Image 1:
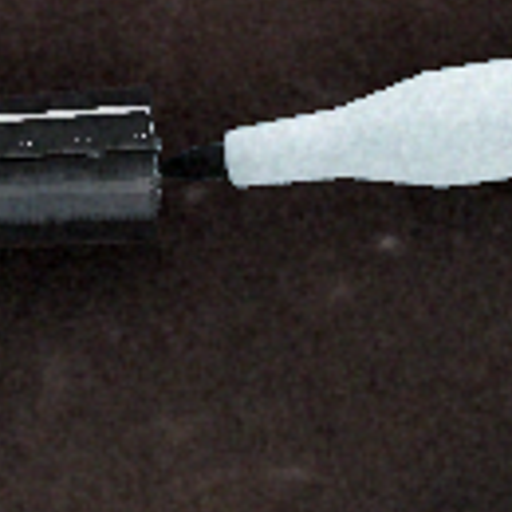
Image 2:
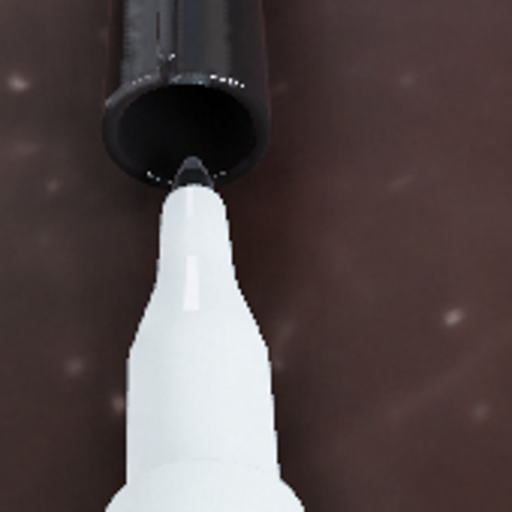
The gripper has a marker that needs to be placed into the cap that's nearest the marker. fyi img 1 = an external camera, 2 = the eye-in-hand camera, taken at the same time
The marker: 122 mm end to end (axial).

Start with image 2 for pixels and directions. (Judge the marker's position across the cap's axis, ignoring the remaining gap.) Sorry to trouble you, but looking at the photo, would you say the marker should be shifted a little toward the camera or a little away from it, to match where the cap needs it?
toward
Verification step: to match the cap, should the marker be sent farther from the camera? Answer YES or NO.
NO
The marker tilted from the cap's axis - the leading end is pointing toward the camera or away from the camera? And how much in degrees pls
away, 11 deg
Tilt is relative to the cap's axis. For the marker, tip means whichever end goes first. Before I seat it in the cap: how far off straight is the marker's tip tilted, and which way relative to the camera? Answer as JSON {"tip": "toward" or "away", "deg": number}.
{"tip": "away", "deg": 11}
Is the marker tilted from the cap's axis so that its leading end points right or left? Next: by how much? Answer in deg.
left, 1 deg
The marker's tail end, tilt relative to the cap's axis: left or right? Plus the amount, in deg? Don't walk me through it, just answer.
right, 1 deg
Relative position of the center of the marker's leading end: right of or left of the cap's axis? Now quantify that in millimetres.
right, 0.4 mm
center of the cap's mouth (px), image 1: (156, 162)
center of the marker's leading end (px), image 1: (158, 169)
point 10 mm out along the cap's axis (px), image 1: (296, 154)
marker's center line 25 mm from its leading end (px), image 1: (503, 119)
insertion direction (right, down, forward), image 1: [-1.00, 0.06, 0.02]
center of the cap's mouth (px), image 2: (186, 136)
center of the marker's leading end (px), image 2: (192, 160)
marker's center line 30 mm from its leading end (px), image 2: (203, 483)
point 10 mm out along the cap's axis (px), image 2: (187, 251)
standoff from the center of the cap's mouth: 0.1 mm
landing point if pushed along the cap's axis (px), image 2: (192, 159)
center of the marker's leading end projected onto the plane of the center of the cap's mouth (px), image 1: (157, 169)
